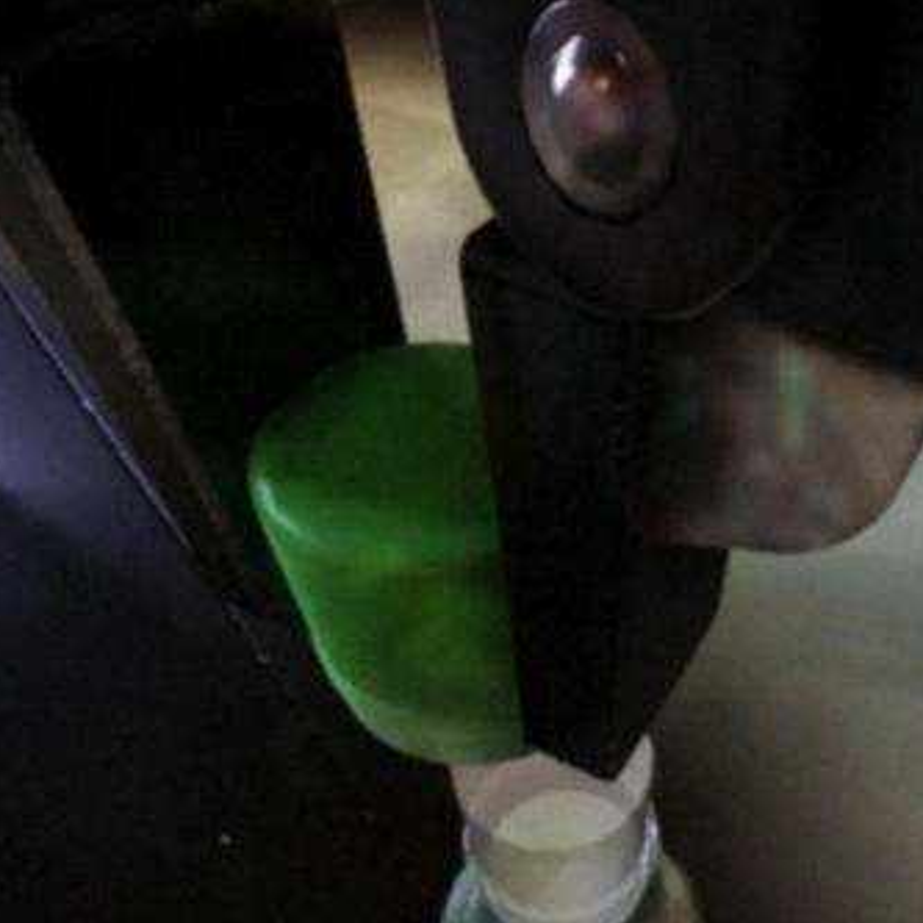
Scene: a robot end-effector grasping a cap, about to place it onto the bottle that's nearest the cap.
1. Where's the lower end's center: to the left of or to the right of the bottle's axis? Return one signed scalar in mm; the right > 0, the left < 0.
-5.0
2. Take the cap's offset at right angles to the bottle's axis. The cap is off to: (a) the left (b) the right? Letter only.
a
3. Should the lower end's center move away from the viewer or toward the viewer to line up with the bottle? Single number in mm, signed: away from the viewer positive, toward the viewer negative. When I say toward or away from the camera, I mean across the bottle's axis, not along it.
-5.5
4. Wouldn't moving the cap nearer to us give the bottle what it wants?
Yes
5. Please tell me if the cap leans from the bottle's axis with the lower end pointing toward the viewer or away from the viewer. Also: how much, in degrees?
toward, 3°
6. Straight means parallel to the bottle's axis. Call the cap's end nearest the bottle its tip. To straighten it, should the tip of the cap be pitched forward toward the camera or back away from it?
The tip should be pitched back away from the camera.
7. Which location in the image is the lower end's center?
(482, 650)
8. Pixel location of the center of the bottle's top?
(553, 757)
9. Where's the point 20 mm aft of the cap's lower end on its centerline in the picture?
(446, 471)
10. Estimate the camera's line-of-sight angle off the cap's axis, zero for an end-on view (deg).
40°
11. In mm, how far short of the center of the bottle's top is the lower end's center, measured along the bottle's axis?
12.6 mm
